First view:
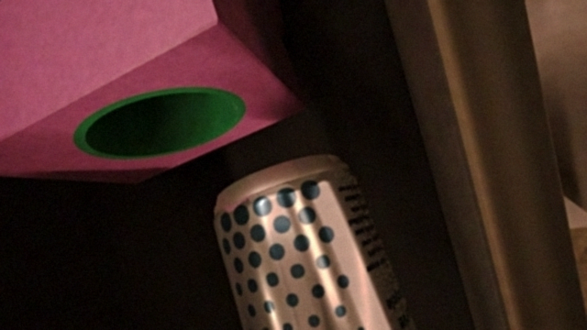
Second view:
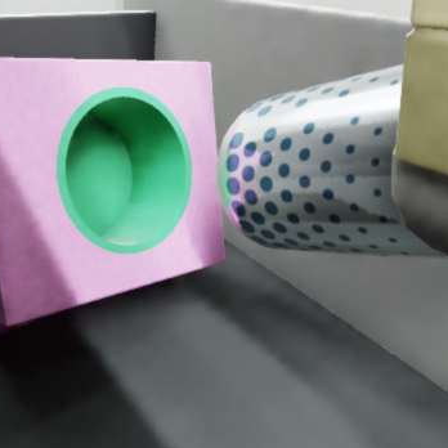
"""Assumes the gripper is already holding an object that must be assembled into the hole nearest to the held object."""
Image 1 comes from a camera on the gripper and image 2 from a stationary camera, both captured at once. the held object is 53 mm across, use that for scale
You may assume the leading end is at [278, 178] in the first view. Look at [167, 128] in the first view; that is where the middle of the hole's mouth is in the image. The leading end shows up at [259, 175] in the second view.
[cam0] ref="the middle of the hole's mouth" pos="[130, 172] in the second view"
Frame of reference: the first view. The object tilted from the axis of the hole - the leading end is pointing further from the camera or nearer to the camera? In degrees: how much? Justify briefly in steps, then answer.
Leading end at [278, 178]
50 mm back along its center line: [325, 318]
If it were straight, that would be at [325, 317]
The difference has a component of 1.1 px nearer to the camera
At about 0.85 px/mm, that's 1.1 / 0.85 = 1.3 mm
Its rear end leans asin(1.3 / 50) = 1° that way, so its leading end points further from the camera
So: 1 degree further
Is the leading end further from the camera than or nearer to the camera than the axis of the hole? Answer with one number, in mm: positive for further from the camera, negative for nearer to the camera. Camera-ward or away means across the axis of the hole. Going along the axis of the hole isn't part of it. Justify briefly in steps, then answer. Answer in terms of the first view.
The first view: leading end at [278, 178], hole at [167, 128]
The second view: leading end at [259, 175], hole at [130, 172]
Let g be the gap along the axis, d the offset away from the first view's camera, and s the offset to the right in the first view
s ≈ 33.6 mm
In the first view it looks 25.8 mm out along the axis: 0.93 g + 0.37 d - 0.05 s = 25.8
In the second view it looks 4.8 mm across the axis (down is positive): 0.92 d + 0.38 s = 4.8
Solving: g = 33.0 mm, d = -8.7 mm
So: -8.7
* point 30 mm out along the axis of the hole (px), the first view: [188, 201]
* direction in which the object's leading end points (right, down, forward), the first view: [-0.32, -0.92, 0.21]
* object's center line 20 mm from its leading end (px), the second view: [306, 171]
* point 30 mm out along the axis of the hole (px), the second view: [182, 168]
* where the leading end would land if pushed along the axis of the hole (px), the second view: [197, 178]
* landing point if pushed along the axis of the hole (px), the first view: [251, 97]
